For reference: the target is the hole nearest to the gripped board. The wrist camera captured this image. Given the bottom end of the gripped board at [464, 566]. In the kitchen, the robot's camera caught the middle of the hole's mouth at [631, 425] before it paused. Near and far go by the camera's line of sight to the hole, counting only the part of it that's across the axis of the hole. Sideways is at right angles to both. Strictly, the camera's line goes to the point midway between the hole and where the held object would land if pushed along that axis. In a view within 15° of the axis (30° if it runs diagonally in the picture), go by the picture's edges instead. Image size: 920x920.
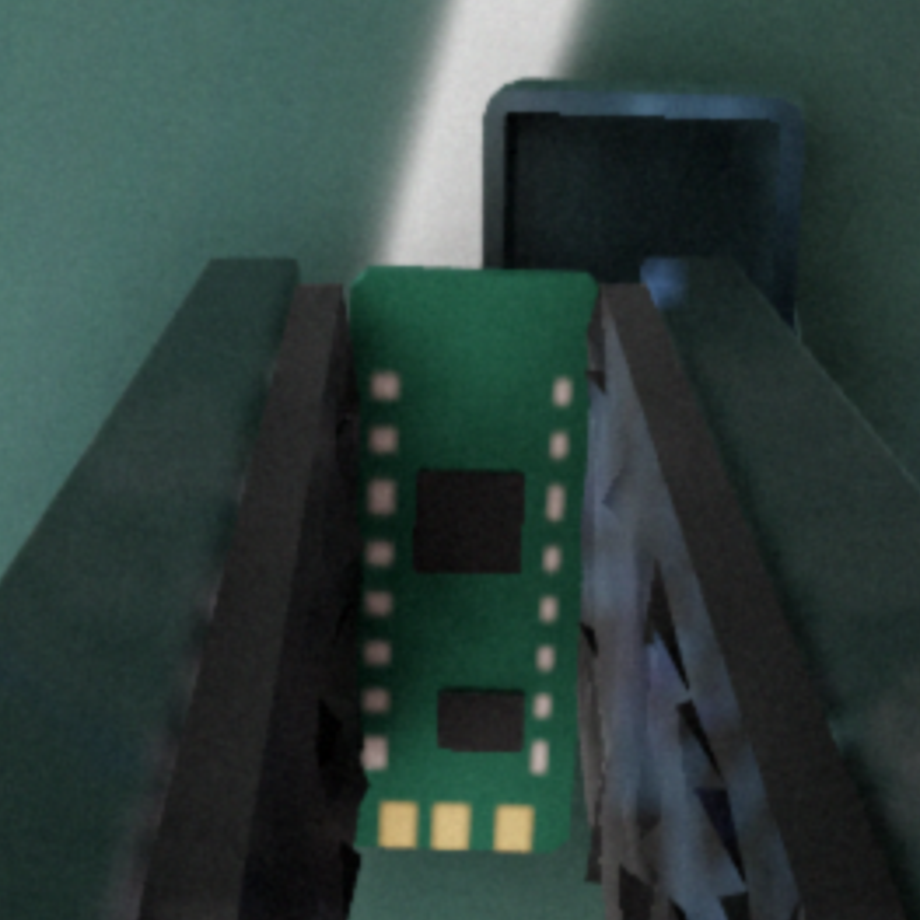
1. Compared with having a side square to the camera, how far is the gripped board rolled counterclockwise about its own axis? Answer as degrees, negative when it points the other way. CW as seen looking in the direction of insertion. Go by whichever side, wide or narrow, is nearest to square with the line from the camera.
-5

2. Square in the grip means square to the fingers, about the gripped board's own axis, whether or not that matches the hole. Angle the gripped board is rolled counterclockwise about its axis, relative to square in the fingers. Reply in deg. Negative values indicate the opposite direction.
-2

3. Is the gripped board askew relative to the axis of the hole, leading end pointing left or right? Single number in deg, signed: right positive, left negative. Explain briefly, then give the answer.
Leading end at [464, 566]
10 mm back along its center line: [469, 677]
If it were straight, that would be at [414, 667]
The difference has a component of 54.6 px right
At about 24.87 px/mm, that's 54.6 / 24.87 = 2.2 mm
Its tail end leans asin(2.2 / 10) = 13° that way, so its leading end points left
So: -13

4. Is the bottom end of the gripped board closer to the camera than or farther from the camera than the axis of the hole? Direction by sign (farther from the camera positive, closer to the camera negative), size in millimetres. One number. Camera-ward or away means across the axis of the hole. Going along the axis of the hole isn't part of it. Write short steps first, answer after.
Leading end at [464, 566], hole at [631, 425]
Gap along the axis ≈ 9.3 mm
Pushed straight in, it lands at [502, 492]
Its miss has a component of 112.4 px farther from the camera
Scale that way ≈ 18.45 px/mm
Offset = 112.4 / 18.45 = 6.1 mm
So: 6.1

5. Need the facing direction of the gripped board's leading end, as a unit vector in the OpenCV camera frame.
[0.00, -0.30, 0.95]

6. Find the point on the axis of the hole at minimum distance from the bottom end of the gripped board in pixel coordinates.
[607, 494]
